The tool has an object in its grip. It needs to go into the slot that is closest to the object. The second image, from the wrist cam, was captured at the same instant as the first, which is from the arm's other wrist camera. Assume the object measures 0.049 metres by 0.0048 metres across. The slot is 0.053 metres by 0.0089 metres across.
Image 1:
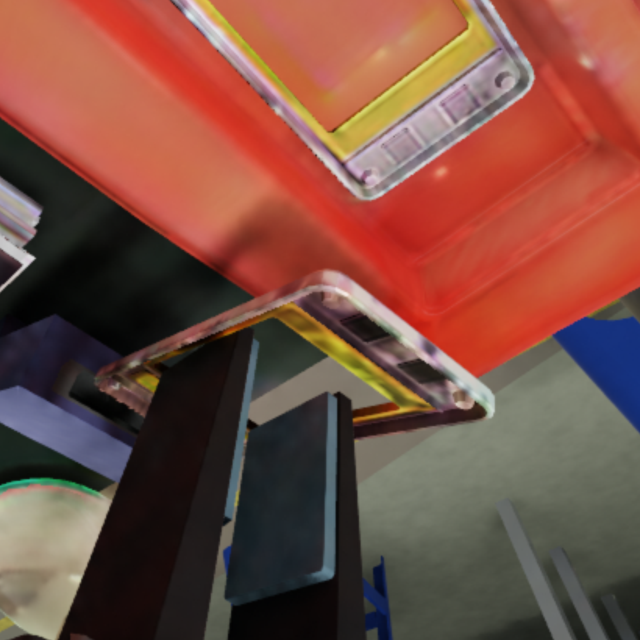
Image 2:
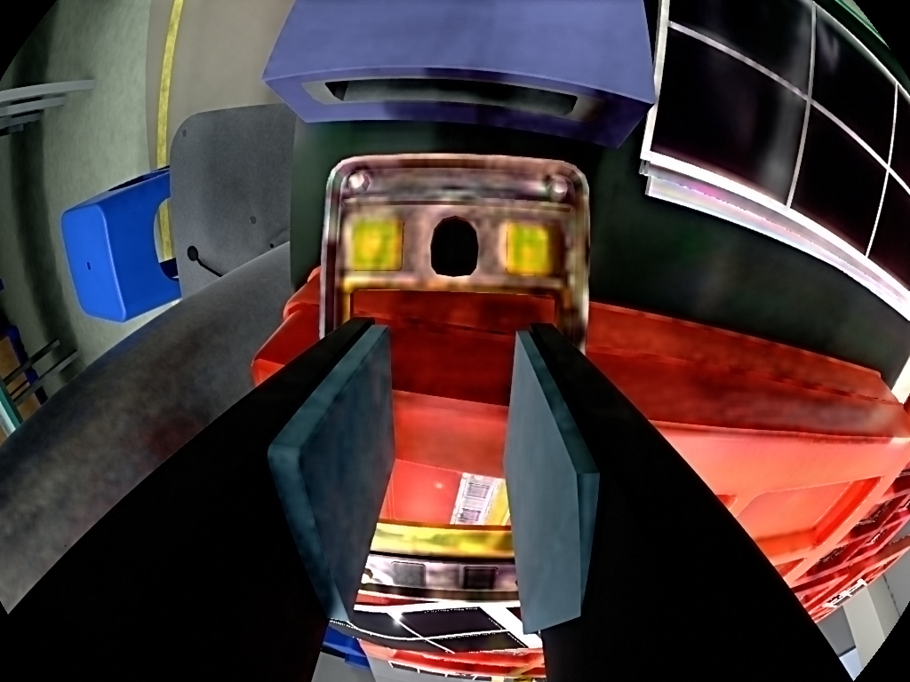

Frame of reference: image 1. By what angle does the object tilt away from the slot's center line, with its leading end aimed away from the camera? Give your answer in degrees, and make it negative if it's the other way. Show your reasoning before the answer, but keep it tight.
If it were straight, the object would be seen about 36° from end-on
It's seen about 31° from end-on
Its back end leans 36 - 31 = 5° towards the camera, so its leading end points away from the camera
Answer: 5
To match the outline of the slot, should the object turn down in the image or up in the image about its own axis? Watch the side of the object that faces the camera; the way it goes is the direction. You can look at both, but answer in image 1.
down
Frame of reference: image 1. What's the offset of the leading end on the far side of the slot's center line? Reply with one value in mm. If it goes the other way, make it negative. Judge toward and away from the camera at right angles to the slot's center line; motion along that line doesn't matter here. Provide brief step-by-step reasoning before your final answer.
Image 1: leading end at (158, 416), slot at (141, 420)
Image 2: leading end at (457, 157), slot at (446, 90)
Let g be the gap along the axis, d the offset away from image 1's camera, and s the offset downward in image 1
s ≈ -0.4 mm
In image 1 it looks 5.2 mm out along the axis: 0.56 g + 0.83 d = 5.2
In image 2 it looks 12.4 mm out along the axis: 0.84 g + 0.37 d - 0.41 s = 12.4
Solving: g = 16.8 mm, d = -5.1 mm
Answer: -5.1
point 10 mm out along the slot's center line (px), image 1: (159, 417)
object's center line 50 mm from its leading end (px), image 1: (266, 386)
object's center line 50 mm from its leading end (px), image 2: (448, 423)
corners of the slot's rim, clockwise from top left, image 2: (323, 82), (578, 96), (569, 117), (338, 101)
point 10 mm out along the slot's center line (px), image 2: (439, 129)
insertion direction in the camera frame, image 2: [0.14, -0.99, -0.10]
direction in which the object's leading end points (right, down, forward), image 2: [0.03, -0.99, -0.10]
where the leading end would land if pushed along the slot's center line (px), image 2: (469, 86)
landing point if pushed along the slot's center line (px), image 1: (126, 421)
